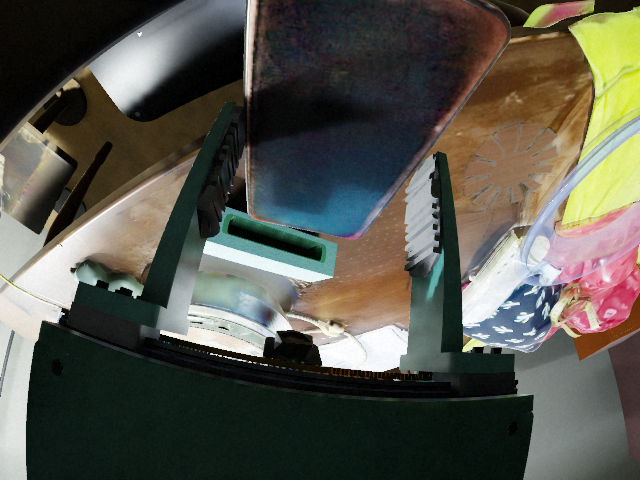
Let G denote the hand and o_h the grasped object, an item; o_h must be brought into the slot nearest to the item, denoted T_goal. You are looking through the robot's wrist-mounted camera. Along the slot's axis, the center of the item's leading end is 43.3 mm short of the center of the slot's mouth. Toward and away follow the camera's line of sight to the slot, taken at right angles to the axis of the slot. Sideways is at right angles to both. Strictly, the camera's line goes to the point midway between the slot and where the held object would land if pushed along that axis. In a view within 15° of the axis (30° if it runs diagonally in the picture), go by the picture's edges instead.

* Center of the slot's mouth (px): (277, 239)
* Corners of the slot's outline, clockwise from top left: (231, 215), (323, 245), (320, 261), (226, 233)
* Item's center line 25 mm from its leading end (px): (310, 207)
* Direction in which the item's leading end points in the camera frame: [-0.18, 0.37, 0.91]
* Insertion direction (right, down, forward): [-0.51, 0.22, 0.84]
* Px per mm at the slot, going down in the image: 1.3
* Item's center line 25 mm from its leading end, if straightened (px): (324, 214)
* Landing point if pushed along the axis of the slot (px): (278, 240)

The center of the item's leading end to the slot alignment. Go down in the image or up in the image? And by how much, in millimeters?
0.6 mm up

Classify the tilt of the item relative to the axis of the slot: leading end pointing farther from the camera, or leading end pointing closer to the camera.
Farther

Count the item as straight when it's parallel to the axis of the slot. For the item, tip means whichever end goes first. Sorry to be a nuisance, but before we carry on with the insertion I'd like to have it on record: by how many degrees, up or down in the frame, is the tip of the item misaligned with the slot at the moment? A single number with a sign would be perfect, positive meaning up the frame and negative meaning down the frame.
-17°

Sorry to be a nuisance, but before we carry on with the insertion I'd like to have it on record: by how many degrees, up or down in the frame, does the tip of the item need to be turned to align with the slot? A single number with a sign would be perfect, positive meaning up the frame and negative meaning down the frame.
+17°
